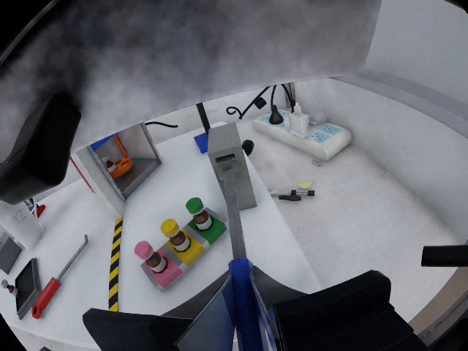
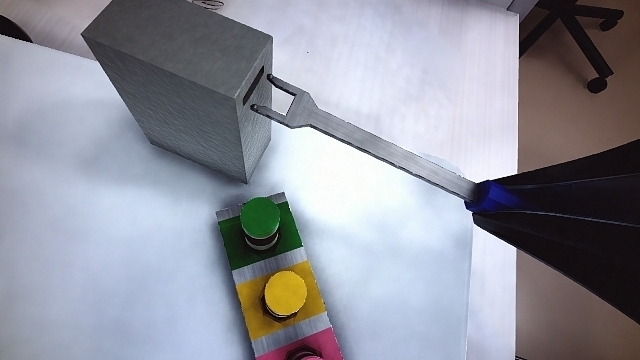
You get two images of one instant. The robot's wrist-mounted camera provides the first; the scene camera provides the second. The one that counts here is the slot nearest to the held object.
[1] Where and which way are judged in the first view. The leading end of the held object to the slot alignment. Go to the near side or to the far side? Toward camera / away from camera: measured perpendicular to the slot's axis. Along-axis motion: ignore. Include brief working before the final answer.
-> The first view: leading end at [226, 161], slot at [225, 158]
The second view: leading end at [258, 90], slot at [253, 85]
Let g be the gap along the axis, d the offset away from the first view's camera, and s the offset to the right in the first view
s ≈ 0.7 mm
In the first view it looks 2.9 mm out along the axis: 0.51 g + 0.86 d = 2.9
In the second view it looks 2.5 mm out along the axis: 0.96 g + 0.21 d + 0.2 s = 2.5
Solving: g = 2.0 mm, d = 2.2 mm
=> near side
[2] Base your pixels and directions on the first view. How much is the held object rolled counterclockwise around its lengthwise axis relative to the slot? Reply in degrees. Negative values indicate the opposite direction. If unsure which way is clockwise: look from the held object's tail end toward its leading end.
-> 9
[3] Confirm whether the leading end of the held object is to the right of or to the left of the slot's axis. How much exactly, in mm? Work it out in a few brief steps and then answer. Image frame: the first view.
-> Leading end at [226, 161], slot at [225, 158]
Gap along the axis ≈ 2.0 mm
Pushed straight in, it lands at [226, 160]
Its miss has a component of 0.8 px right
Scale that way ≈ 1.08 px/mm
Offset = 0.8 / 1.08 = 0.7 mm
=> right, 0.7 mm
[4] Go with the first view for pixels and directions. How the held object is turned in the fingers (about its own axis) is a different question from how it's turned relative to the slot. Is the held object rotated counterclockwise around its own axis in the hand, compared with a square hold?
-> yes
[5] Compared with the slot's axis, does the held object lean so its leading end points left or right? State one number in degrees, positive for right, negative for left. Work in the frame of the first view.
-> -1
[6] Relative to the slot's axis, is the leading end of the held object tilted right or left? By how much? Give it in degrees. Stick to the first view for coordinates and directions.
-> left, 1°
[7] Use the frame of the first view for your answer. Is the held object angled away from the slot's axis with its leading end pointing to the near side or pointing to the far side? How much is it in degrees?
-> near side, 5°
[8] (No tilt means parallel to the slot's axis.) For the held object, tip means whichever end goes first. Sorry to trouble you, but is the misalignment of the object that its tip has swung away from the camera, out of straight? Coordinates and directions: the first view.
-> No
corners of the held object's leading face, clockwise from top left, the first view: [217, 163], [233, 156], [235, 159], [218, 166]
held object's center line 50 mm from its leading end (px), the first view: [231, 202]
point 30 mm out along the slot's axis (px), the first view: [226, 177]
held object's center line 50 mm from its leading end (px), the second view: [372, 144]
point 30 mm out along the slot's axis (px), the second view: [324, 115]
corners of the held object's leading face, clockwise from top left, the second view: [268, 71], [268, 75], [249, 110], [249, 106]
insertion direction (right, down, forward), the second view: [-0.92, -0.39, 0.03]
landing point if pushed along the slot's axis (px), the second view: [254, 88]
